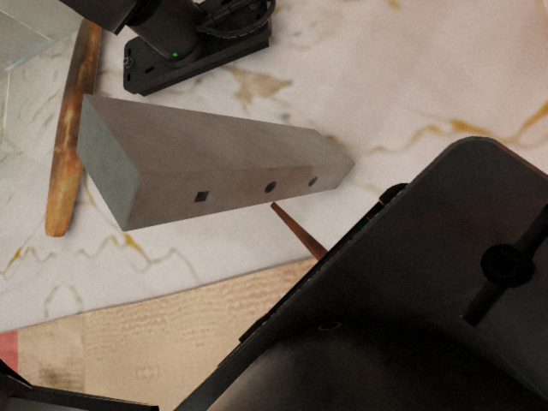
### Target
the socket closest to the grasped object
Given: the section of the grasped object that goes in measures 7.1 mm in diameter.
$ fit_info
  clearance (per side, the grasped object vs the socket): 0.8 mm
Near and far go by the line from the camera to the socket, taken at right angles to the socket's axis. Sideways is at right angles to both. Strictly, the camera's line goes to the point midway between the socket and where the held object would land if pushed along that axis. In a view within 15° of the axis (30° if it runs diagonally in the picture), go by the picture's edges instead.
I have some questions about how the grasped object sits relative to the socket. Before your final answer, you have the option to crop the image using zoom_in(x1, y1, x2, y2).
zoom_in(210, 160, 310, 260)
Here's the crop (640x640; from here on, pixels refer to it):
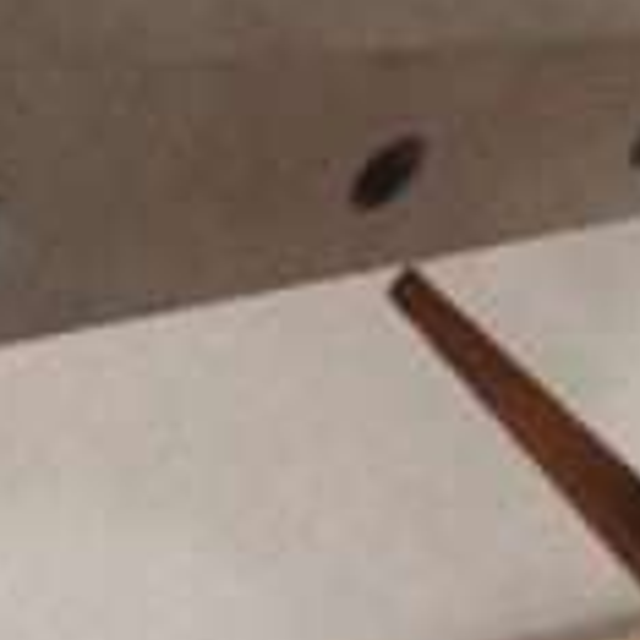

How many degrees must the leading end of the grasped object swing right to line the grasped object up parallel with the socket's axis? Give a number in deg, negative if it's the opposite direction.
1

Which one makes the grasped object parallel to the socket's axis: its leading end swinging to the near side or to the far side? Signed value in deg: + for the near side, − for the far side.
-10

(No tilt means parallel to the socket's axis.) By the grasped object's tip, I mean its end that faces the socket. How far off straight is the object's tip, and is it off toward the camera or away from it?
10°, toward the camera

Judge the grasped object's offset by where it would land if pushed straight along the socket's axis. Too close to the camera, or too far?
Too close.
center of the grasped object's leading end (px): [396, 277]
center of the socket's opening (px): [388, 174]
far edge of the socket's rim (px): [402, 189]
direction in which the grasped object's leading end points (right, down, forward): [-0.68, -0.70, 0.22]
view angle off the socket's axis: 64°
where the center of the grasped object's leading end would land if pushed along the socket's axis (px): [325, 202]
